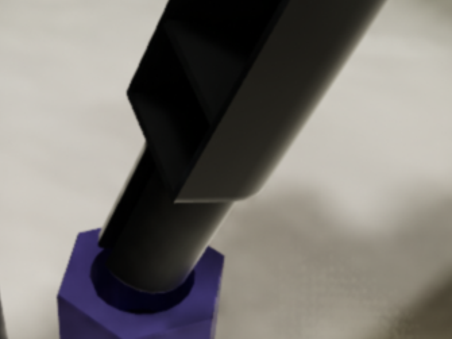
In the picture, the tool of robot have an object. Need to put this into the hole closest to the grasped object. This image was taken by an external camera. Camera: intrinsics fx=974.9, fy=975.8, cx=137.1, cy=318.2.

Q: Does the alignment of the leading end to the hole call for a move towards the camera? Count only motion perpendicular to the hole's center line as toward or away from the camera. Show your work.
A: Leading end at [142, 256], hole at [142, 274]
Gap along the axis ≈ 5.0 mm
Pushed straight in, it lands at [141, 271]
Its miss has a component of 2.3 px away from the camera
Scale that way ≈ 3.28 px/mm
Offset = 2.3 / 3.28 = 0.7 mm
=> yes
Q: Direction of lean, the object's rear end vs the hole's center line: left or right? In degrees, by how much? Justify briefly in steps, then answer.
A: Leading end at [142, 256]
50 mm back along its center line: [240, 85]
If it were straight, that would be at [147, 65]
The difference has a component of 94.3 px right
At about 5.49 px/mm, that's 94.3 / 5.49 = 17.2 mm
Its rear end leans asin(17.2 / 50) = 20° that way, so its leading end points left
=> right, 20 degrees
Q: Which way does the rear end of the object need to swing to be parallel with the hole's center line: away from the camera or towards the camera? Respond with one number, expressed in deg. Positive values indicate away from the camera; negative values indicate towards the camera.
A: 1
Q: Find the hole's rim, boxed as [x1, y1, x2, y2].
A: [90, 236, 194, 314]
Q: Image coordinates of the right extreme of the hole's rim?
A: [195, 275]
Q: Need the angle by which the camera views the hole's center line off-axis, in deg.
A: 43 degrees
